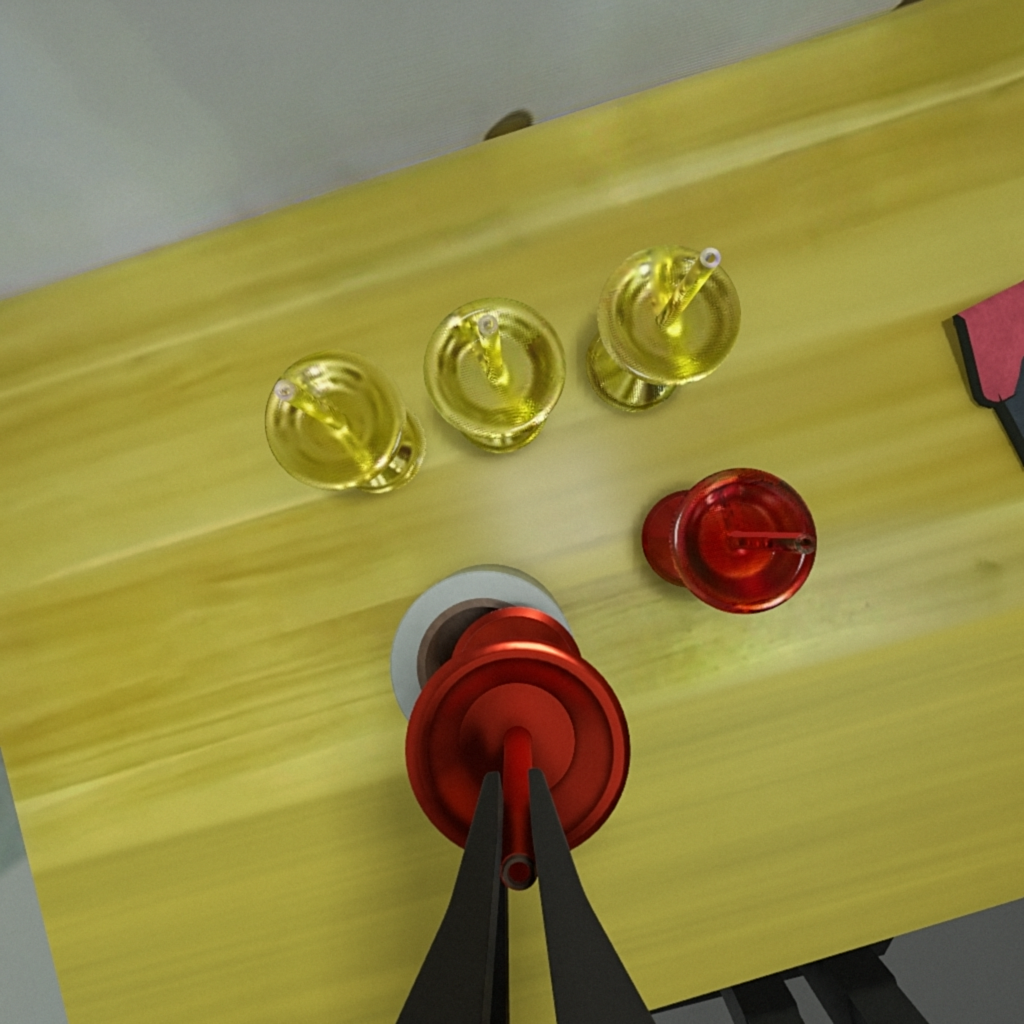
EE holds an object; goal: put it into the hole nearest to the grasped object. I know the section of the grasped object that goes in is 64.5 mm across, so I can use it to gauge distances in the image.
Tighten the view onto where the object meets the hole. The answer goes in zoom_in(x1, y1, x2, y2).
zoom_in(290, 490, 730, 930)
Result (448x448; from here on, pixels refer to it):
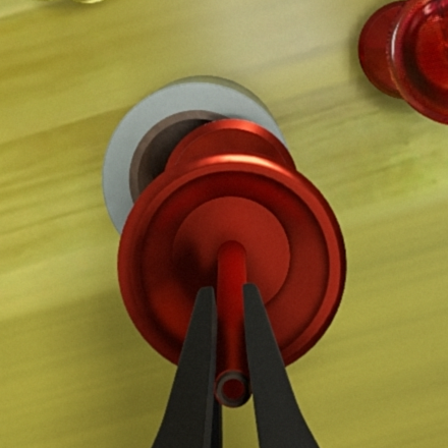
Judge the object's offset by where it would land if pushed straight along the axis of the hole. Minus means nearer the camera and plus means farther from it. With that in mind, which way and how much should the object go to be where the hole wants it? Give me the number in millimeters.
+9.1 mm
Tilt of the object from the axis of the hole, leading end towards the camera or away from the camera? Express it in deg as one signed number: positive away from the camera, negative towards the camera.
-1
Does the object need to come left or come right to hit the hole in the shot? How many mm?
Left, 17.5 mm
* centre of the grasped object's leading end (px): [230, 186]
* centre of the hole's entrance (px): [197, 178]
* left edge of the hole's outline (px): [138, 169]
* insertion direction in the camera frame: [0.02, 0.03, 1.00]
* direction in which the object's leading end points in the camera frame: [0.01, 0.01, 1.00]
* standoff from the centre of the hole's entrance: 34.1 mm
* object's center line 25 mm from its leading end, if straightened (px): [230, 204]
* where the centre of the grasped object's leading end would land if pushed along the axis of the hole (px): [231, 167]
